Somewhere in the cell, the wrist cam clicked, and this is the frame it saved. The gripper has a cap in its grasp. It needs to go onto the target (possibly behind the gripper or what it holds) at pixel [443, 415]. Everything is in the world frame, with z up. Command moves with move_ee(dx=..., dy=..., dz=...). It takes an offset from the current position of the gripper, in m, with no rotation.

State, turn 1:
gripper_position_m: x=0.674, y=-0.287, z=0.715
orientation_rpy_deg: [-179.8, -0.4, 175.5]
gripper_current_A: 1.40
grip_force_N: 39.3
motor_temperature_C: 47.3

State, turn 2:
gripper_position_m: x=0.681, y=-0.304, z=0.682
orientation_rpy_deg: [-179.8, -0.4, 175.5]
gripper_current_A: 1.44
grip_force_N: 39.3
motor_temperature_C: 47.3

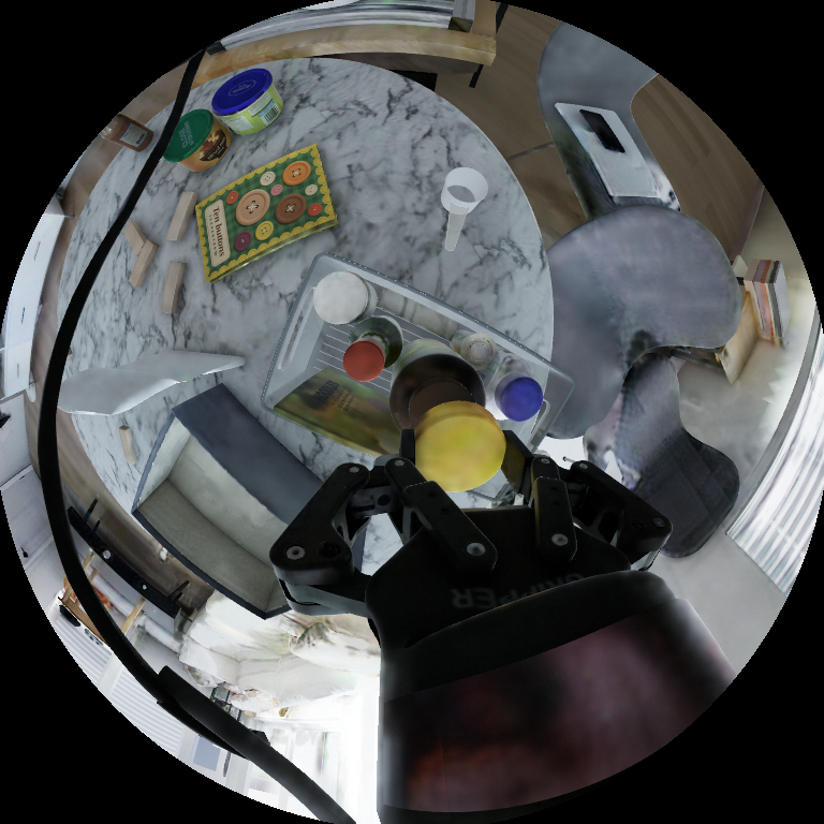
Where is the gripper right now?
x=0.681, y=-0.304, z=0.682

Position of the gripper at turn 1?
x=0.674, y=-0.287, z=0.715

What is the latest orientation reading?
[-179.8, -0.4, 175.5]

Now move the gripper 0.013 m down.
move_ee(dx=0.000, dy=0.000, dz=-0.013)
